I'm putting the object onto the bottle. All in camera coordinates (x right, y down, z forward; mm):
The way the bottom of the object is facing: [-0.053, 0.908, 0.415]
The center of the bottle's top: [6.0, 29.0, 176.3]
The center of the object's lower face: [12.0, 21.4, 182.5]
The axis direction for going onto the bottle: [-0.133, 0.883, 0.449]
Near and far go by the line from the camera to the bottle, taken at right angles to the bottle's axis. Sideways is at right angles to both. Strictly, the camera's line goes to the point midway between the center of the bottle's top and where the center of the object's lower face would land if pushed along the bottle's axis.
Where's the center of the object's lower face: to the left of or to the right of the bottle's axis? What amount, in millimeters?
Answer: Right, 4.0 mm
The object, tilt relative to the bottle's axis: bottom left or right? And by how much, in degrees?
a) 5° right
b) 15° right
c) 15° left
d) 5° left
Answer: a
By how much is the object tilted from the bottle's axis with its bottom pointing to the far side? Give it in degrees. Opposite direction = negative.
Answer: -2
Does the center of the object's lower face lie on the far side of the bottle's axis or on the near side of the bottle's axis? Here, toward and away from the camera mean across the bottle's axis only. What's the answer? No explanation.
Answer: Far side
